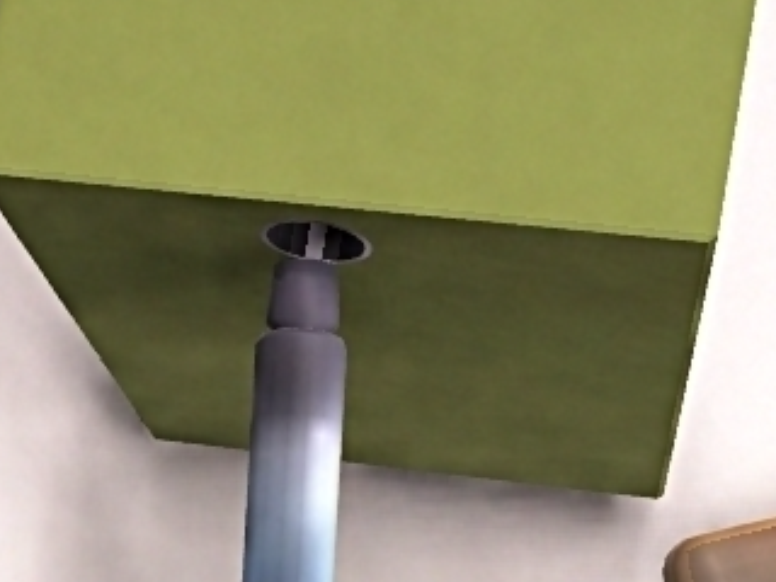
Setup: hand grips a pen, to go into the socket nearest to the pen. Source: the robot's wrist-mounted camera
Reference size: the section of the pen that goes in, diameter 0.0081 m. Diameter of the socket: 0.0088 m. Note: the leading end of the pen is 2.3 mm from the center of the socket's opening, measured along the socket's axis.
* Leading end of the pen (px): (305, 267)
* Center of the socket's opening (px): (315, 241)
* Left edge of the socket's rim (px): (266, 233)
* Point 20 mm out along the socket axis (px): (278, 465)
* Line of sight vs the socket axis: 70°
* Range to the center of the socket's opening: 18.9 cm
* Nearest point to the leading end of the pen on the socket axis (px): (311, 267)
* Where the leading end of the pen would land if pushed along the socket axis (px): (310, 242)
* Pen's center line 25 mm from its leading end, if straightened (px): (258, 546)

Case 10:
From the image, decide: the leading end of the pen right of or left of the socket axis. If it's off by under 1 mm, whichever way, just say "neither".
neither

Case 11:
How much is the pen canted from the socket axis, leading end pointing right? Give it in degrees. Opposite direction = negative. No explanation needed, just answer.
-6

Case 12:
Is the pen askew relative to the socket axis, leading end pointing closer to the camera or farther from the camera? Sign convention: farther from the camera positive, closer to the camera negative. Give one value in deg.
-3
